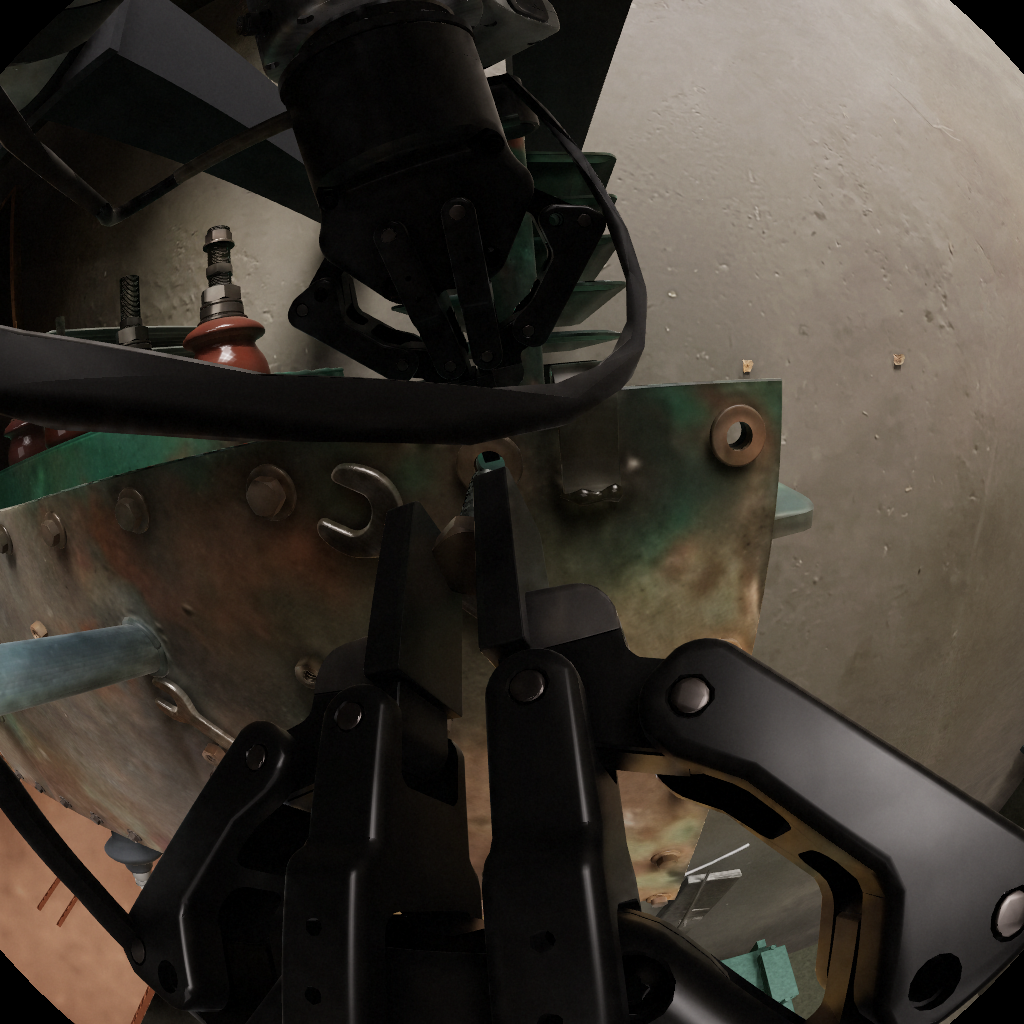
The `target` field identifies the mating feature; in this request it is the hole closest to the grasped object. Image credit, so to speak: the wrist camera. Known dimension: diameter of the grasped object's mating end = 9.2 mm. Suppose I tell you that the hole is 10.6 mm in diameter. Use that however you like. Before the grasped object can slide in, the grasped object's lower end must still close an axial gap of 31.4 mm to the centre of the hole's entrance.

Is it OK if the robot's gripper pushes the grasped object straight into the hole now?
No. Move the grasped object 4 mm to the far side. Then guide it straight in.
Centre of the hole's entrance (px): (489, 466)
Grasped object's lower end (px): (486, 483)
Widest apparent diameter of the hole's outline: 32 px
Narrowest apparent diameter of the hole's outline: 30 px
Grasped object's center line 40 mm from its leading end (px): (472, 548)
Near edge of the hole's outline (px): (493, 451)
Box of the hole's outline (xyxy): [473, 451, 505, 481]
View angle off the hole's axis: 16.3 degrees
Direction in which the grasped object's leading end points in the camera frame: [0.02, -0.39, 0.92]
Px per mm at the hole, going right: 2.8
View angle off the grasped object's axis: 20.1 degrees
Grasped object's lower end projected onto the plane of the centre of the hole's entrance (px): (493, 455)
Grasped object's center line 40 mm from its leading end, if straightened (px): (471, 543)
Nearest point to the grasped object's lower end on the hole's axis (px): (481, 496)
